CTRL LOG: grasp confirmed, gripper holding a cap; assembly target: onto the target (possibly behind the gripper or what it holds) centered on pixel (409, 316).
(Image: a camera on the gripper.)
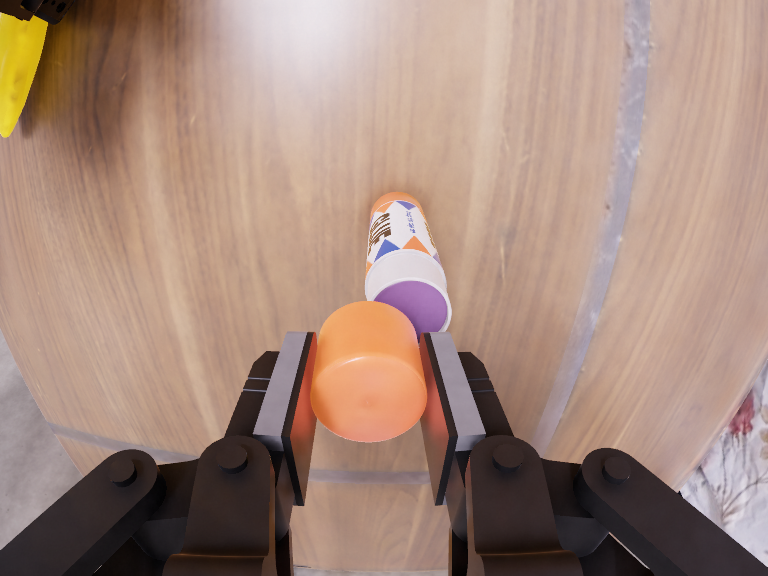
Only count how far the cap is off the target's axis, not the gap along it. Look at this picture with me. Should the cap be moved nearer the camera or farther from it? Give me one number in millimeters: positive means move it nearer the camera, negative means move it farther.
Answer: +3.3 mm

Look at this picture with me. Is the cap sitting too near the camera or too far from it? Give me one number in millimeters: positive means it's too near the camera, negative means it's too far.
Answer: -3.3 mm

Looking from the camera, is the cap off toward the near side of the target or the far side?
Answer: Far side

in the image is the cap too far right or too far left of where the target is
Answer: too far left

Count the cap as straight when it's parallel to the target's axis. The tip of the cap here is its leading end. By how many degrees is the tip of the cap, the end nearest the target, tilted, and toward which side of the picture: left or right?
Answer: 2° to the left

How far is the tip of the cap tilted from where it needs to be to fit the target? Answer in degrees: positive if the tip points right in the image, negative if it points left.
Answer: -2°

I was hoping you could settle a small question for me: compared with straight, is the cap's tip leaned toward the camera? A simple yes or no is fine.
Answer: No
